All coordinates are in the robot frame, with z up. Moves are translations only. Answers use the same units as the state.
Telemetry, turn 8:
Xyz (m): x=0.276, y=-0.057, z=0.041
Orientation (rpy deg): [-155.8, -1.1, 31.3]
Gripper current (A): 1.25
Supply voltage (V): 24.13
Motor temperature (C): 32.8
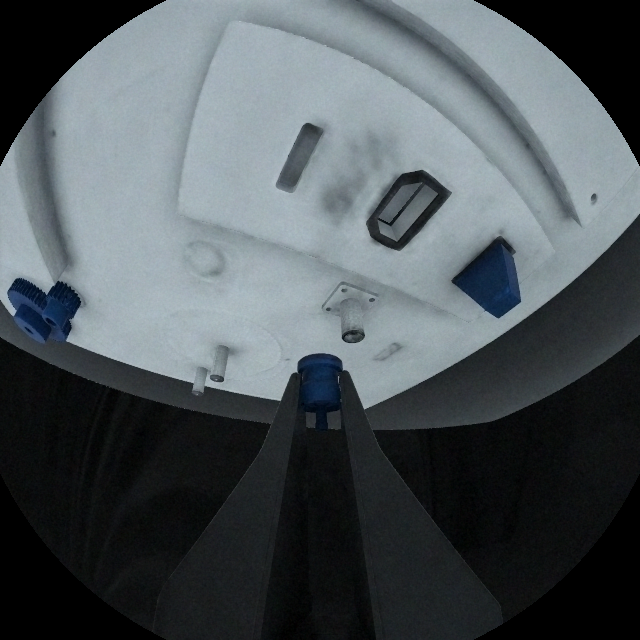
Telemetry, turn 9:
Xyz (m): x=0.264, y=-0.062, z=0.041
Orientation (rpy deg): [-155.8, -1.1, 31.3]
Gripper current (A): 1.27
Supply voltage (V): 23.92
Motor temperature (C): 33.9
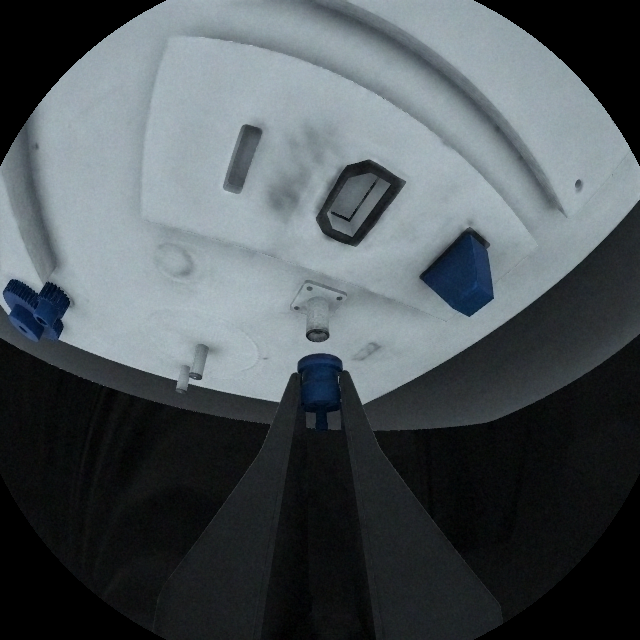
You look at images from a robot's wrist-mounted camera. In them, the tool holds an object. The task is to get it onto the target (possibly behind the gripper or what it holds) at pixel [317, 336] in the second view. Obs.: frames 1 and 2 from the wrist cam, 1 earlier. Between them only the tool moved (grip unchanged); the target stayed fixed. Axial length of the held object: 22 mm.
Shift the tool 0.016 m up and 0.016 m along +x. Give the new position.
x=0.280, y=-0.062, z=0.057
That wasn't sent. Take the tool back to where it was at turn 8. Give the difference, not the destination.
x=0.012, y=0.005, z=0.000
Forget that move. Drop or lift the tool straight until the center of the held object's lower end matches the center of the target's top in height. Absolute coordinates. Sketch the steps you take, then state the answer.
Now at x=0.264, y=-0.062, z=0.041
Move by x=0.000, y=0.000, z=-0.011
x: 0.264 + 0.000 = 0.264
y: -0.062 + 0.000 = -0.062
z: 0.041 - 0.011 = 0.030
So: x=0.264, y=-0.062, z=0.030
